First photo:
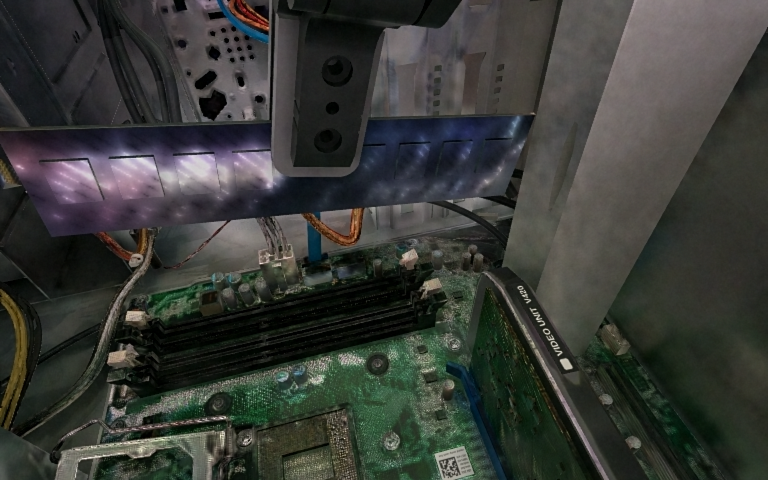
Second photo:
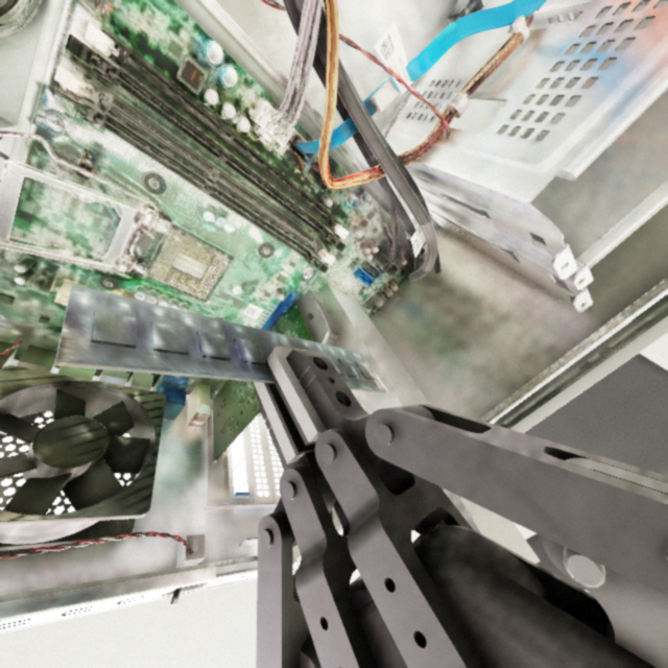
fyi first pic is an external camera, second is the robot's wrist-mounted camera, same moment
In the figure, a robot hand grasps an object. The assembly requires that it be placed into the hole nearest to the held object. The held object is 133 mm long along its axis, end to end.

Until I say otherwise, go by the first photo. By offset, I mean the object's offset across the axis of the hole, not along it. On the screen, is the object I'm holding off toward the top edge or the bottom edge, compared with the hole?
top

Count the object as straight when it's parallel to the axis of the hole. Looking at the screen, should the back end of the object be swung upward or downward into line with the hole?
downward

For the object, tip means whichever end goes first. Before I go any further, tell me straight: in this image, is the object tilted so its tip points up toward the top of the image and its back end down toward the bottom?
No

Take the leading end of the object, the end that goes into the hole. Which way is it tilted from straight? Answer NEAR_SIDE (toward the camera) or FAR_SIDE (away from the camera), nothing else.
FAR_SIDE

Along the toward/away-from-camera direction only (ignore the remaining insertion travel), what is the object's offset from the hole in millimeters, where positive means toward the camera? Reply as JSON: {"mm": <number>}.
{"mm": -15.4}

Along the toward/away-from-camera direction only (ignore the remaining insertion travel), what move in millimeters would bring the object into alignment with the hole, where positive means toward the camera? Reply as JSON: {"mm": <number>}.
{"mm": 15.4}

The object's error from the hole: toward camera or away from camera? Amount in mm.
Away from camera, 15.4 mm.
